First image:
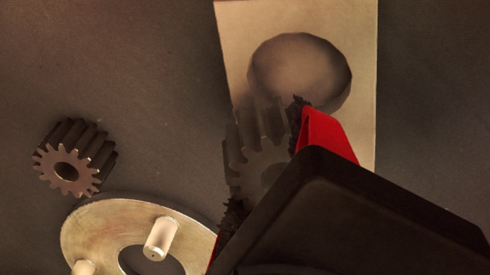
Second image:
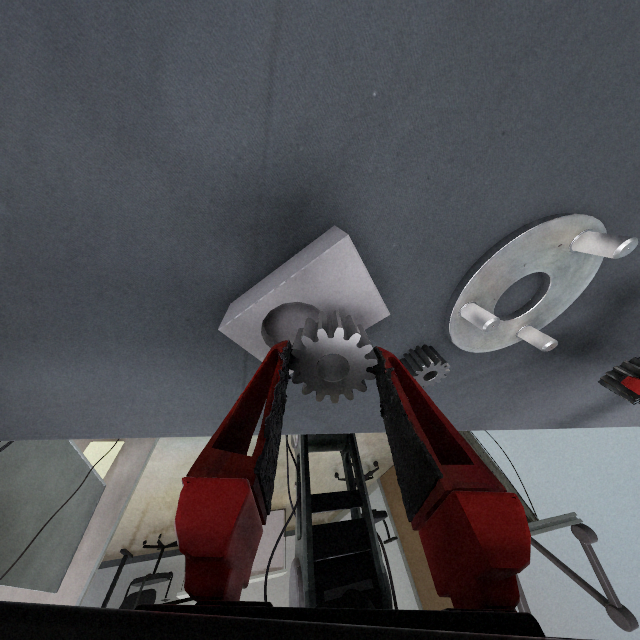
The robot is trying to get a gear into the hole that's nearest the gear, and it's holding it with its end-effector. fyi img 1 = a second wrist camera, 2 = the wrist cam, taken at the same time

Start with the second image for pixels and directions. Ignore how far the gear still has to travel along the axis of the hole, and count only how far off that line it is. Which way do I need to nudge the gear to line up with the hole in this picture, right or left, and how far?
Left, 20.2 mm

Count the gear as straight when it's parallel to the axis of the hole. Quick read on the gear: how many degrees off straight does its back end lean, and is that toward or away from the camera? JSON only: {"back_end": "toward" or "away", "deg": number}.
{"back_end": "toward", "deg": 16}

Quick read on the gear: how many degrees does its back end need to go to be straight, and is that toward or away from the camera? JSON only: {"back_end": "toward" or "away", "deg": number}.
{"back_end": "away", "deg": 16}

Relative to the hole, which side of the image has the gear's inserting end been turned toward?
Right
